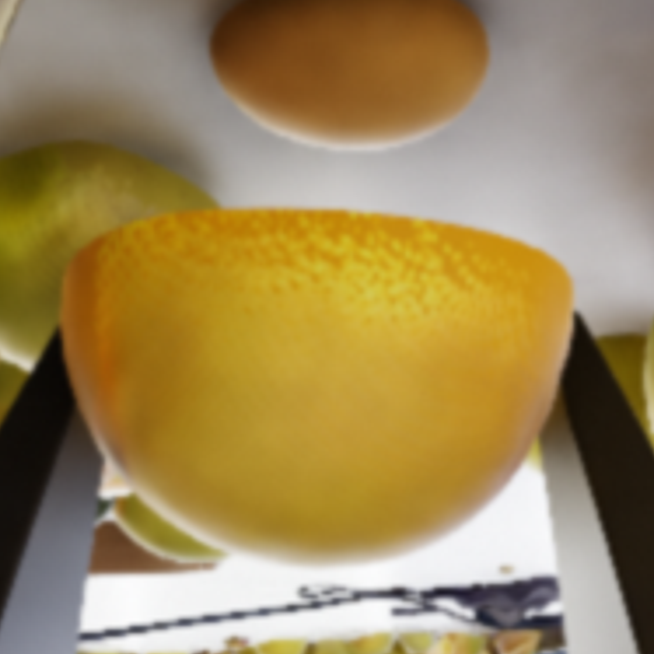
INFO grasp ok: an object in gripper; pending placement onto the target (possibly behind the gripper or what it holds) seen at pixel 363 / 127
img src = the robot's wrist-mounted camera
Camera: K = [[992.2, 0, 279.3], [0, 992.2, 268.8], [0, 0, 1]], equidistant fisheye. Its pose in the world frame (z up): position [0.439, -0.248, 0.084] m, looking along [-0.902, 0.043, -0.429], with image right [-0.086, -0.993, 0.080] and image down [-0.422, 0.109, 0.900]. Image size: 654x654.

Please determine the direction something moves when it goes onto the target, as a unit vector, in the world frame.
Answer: [0.00, 0.00, -1.00]
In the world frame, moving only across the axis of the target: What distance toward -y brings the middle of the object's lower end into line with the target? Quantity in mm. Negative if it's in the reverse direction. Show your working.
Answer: Move to the right ≈ 8.4 mm, along [0.03, -1.00, 0.00]
Move further from the camera ≈ -9.0 mm, along [-1.00, -0.03, 0.00]
y: 8.4 × -1.0 + -9.0 × -0.03 = -8.1 mm
Answer: 8.1
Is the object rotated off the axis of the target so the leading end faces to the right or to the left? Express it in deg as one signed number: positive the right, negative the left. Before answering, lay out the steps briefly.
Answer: Leading end at (320, 307)
30 mm back along its center line: (313, 541)
If it were straight, that would be at (344, 540)
The difference has a component of 31.1 px to the left
At about 8.45 px/mm, that's 31.1 / 8.45 = 3.7 mm
Its tail end leans asin(3.7 / 30) = 7° that way, so its leading end points to the right
Answer: 7
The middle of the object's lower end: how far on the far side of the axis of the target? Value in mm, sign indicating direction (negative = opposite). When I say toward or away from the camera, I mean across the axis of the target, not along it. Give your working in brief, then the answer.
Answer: Leading end at (320, 307), target at (363, 127)
Gap along the axis ≈ 20.5 mm
Pushed straight on, it lands at (306, 170)
Its miss has a component of 35.7 px further from the camera
Scale that way ≈ 3.97 px/mm
Offset = 35.7 / 3.97 = 9.0 mm
Answer: 9.0
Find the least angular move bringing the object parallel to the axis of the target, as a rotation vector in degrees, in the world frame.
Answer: [7, 1, 0]
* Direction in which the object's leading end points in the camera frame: [0.04, -0.91, 0.41]
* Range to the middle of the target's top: 12.9 cm
